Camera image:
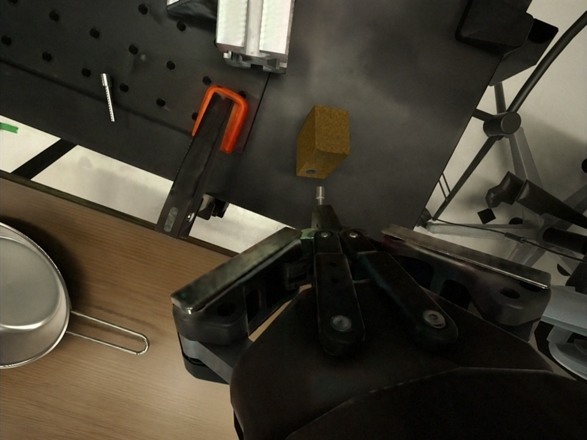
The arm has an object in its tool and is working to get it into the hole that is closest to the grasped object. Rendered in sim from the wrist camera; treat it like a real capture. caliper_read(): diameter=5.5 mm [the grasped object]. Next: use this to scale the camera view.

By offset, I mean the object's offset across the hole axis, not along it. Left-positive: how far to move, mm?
6.0 mm
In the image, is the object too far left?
No
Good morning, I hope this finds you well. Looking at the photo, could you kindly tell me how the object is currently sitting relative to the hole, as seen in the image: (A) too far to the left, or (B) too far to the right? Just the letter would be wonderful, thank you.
B
